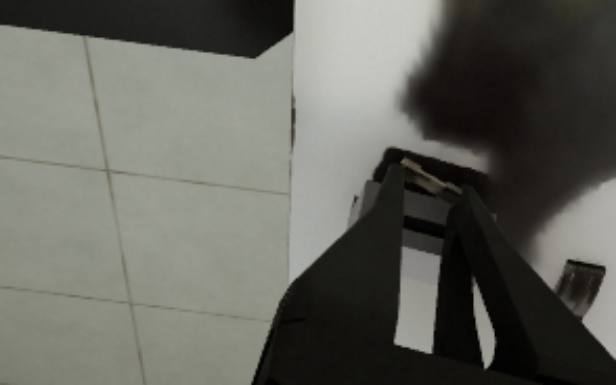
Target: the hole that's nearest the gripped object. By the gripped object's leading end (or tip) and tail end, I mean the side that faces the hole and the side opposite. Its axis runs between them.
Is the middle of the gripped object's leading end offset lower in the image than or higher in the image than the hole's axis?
higher

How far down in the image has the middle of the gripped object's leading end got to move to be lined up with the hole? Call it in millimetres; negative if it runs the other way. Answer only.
3.8

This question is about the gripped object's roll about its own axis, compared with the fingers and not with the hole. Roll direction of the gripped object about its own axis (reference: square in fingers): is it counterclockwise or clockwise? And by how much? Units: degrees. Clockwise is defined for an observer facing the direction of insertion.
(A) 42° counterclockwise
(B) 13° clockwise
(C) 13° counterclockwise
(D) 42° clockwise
B

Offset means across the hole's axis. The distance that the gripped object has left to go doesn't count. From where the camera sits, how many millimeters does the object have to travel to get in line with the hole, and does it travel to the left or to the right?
4.2 mm, to the right

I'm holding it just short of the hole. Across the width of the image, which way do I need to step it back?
To the right.

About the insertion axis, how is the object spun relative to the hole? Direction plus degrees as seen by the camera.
CW 14°

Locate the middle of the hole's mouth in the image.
[419, 225]

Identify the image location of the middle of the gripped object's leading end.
[424, 188]

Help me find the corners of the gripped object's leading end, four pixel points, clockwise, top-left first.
[397, 168], [454, 200], [451, 208], [393, 175]

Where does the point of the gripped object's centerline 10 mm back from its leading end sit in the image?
[433, 177]

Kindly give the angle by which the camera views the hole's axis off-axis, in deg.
25°

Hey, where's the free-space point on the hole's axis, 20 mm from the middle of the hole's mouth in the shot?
[436, 202]

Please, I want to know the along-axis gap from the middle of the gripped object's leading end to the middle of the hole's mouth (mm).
20.8 mm

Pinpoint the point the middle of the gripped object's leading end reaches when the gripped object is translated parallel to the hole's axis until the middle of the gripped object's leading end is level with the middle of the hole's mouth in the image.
[407, 213]

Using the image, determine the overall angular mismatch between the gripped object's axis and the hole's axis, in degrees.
6°
